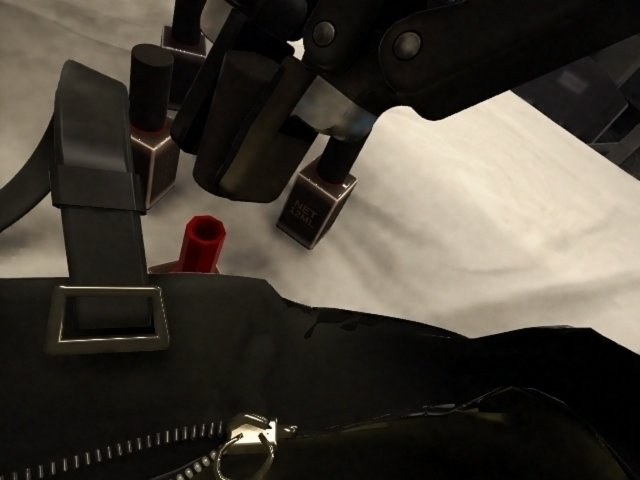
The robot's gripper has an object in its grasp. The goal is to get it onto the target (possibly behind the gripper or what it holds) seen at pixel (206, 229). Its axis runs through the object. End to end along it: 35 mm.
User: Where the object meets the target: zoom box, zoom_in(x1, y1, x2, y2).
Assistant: zoom_in(60, 30, 310, 280)
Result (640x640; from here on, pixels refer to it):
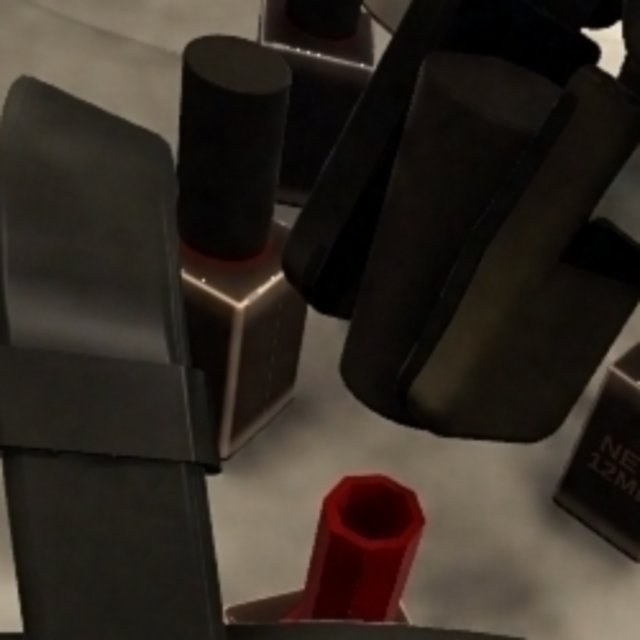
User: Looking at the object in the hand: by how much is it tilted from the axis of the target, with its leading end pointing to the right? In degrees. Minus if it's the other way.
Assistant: -2
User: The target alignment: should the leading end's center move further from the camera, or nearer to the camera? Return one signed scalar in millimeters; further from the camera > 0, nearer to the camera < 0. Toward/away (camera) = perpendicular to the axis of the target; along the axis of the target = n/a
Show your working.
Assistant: Leading end at [414, 385], target at [374, 510]
Gap along the axis ≈ 22.7 mm
Pushed straight on, it lands at [379, 513]
Its miss has a component of 1.3 px nearer to the camera
Scale that way ≈ 6.01 px/mm
Offset = 1.3 / 6.01 = 0.2 mm
Answer: 0.2
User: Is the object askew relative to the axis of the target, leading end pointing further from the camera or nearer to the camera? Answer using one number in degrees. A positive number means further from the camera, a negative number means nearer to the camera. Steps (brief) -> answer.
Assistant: If it were straight, the object would be seen about 47° from end-on
It's seen about 57° from end-on
Its top leans 57 - 47 = 10° further from the camera, so its leading end points nearer to the camera
Answer: -10
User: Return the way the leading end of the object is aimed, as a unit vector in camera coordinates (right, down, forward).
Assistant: [-0.39, 0.72, 0.57]
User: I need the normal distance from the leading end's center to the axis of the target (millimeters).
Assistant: 0.7 mm
